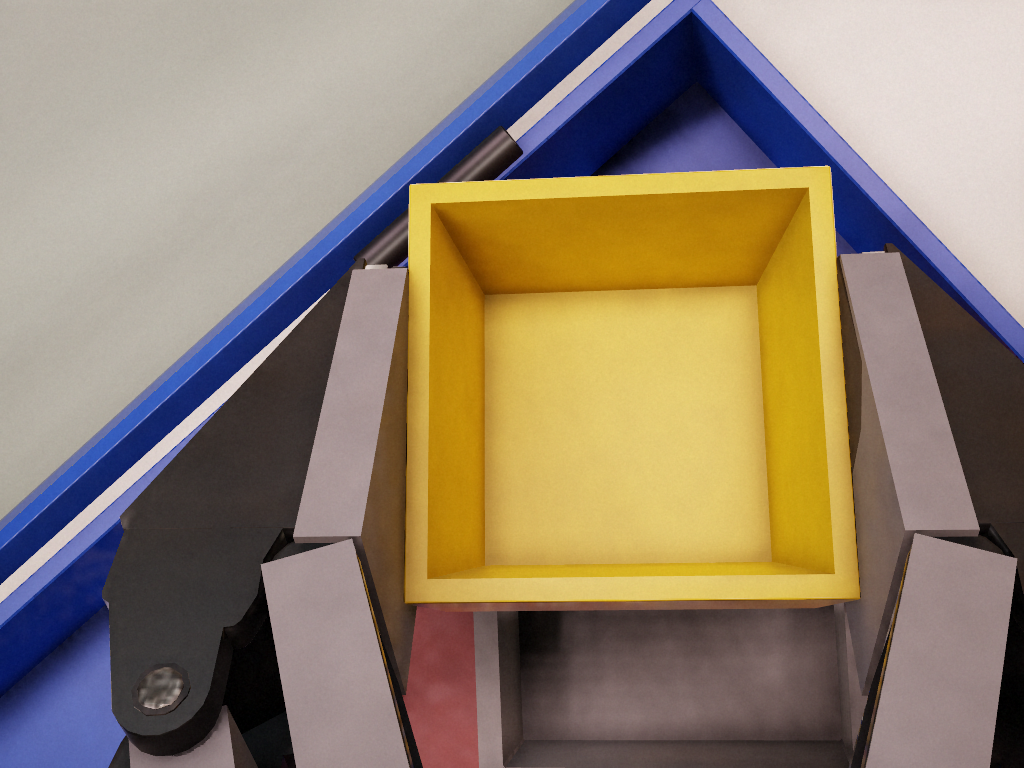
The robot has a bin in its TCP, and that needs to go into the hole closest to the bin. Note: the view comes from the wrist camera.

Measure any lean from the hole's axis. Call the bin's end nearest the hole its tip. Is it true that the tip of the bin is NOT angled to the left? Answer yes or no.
no
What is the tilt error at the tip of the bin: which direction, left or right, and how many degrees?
Left, 5°
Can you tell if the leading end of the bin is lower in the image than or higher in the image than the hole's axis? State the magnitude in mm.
higher, 22.6 mm
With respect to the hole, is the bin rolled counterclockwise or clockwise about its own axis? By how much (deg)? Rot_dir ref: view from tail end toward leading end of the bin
clockwise, 1 degree
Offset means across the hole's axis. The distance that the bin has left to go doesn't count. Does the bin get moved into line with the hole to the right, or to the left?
right
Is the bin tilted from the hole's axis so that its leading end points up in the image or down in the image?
down
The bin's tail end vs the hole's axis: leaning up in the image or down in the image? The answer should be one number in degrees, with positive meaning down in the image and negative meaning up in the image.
-9
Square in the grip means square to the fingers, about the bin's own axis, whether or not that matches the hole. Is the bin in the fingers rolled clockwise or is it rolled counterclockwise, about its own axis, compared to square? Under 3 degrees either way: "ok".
ok
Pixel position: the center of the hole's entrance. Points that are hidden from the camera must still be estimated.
(665, 592)
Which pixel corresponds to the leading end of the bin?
(622, 427)
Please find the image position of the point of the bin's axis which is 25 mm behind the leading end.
(622, 385)
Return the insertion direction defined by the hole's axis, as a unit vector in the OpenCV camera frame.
[0.18, 0.07, 0.98]
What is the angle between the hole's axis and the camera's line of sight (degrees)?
7 degrees
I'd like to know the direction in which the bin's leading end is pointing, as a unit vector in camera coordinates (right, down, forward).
[0.10, 0.22, 0.97]
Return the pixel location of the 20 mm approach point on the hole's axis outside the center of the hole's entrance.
(656, 610)
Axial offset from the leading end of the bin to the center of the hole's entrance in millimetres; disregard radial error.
Unclear from nearly end-on: about 6 to 24 mm. A look from the side would help.
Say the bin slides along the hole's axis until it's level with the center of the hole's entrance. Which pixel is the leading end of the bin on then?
(632, 431)
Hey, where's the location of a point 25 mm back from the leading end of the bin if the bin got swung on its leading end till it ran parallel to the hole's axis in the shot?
(602, 420)
